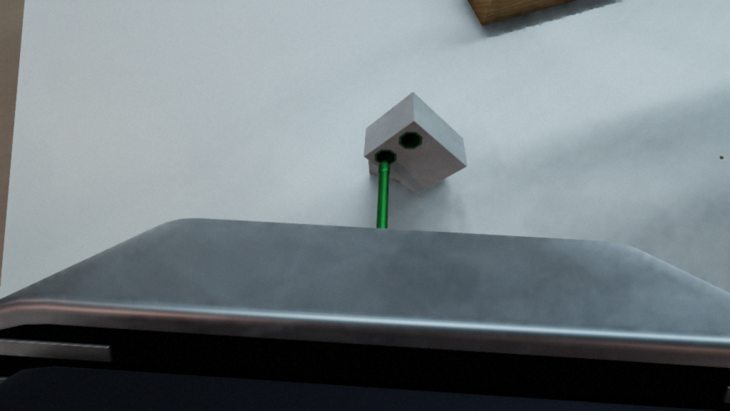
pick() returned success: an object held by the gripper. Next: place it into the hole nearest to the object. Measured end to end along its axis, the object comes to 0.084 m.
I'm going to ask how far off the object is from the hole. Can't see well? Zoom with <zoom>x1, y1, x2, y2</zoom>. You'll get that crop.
<zoom>350, 130, 450, 230</zoom>
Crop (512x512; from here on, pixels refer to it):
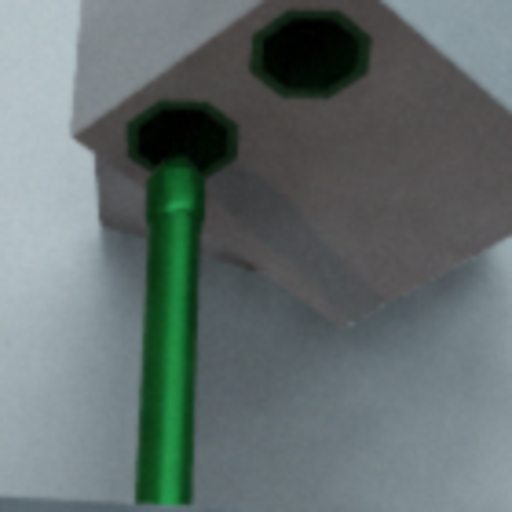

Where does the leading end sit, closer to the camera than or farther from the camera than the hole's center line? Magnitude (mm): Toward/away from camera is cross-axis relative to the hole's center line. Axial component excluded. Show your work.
Leading end at (177, 161), hole at (182, 141)
Gap along the axis ≈ 4.5 mm
Pushed straight in, it lands at (178, 130)
Its miss has a component of 11.2 px closer to the camera
Scale that way ≈ 6.76 px/mm
Offset = 11.2 / 6.76 = 1.7 mm
=> 1.7 mm closer

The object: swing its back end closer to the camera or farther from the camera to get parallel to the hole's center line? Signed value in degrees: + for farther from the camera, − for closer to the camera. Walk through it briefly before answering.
Leading end at (177, 161)
30 mm back along its center line: (167, 409)
If it were straight, that would be at (169, 395)
The difference has a component of 15.1 px farther from the camera
At about 6.31 px/mm, that's 15.1 / 6.31 = 2.4 mm
Its back end leans asin(2.4 / 30) = 5° that way, so its leading end points closer to the camera
=> -5
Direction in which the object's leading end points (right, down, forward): [0.06, -0.85, 0.53]
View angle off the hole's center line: 46°
